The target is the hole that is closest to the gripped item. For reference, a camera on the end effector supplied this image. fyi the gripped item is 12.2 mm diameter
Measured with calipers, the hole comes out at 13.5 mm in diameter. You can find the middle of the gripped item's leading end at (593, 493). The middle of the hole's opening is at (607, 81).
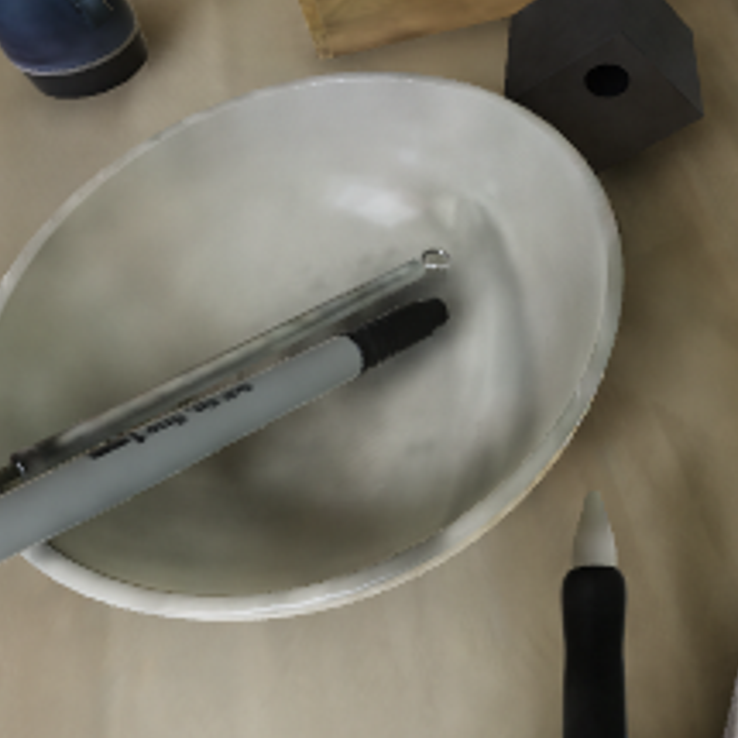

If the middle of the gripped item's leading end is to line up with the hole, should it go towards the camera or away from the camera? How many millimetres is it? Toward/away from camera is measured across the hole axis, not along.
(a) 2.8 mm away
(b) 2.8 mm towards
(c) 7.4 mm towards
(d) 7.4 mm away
a

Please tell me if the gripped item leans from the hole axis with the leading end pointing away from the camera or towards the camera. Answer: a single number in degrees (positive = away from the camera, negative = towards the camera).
0

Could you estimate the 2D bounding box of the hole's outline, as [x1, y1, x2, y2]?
[584, 63, 629, 97]

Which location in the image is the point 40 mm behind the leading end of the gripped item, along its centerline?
(594, 731)

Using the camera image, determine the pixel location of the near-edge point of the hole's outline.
(606, 63)

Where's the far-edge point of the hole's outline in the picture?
(607, 97)

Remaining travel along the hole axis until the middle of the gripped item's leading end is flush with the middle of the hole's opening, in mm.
125.4 mm

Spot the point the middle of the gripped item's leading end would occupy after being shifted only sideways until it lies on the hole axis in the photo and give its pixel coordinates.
(621, 497)

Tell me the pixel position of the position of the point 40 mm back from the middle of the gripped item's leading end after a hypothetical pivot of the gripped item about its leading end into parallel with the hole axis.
(596, 731)

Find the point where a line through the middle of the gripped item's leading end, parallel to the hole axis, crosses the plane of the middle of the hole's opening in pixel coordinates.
(588, 74)
